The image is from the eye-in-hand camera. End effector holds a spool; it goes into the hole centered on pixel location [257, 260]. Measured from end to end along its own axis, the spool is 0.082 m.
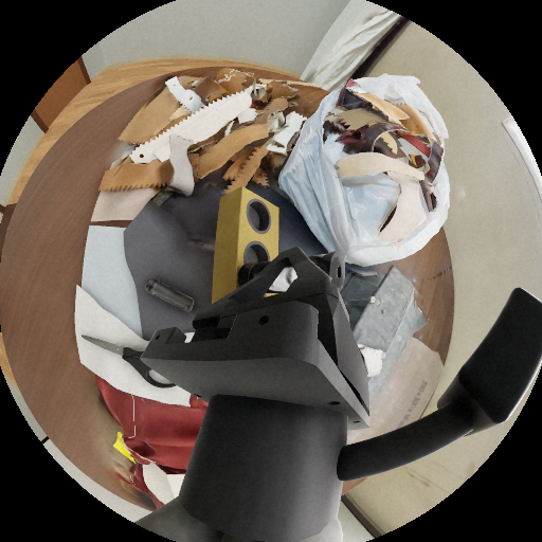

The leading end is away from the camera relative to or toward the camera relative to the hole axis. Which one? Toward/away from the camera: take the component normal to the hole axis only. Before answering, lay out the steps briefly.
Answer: Leading end at (249, 278), hole at (257, 260)
Gap along the axis ≈ 3.7 mm
Pushed straight in, it lands at (246, 278)
Its miss has a component of 13.2 px toward the camera
Scale that way ≈ 0.74 px/mm
Offset = 13.2 / 0.74 = 17.8 mm
Answer: Toward
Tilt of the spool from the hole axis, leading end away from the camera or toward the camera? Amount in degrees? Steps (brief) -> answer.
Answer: If it were straight, the spool would be seen about 46° from end-on
It's seen about 42° from end-on
Its back end leans 46 - 42 = 4° toward the camera, so its leading end points away from the camera
Answer: Away, 4°
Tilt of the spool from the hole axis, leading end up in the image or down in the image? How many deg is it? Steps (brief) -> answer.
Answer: Leading end at (249, 278)
50 mm back along its center line: (297, 275)
If it were straight, that would be at (300, 275)
The difference has a component of 0.0 px down in the image
At about 1.41 px/mm, that's 0.0 / 1.41 = 0.0 mm
Its back end leans asin(0.0 / 50) = 0° that way
Answer: 0°
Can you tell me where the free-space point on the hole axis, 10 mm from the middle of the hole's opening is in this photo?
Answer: (265, 258)
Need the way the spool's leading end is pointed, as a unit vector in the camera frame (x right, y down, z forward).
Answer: [-0.74, 0.07, 0.67]
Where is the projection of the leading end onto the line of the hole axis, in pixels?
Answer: (260, 259)
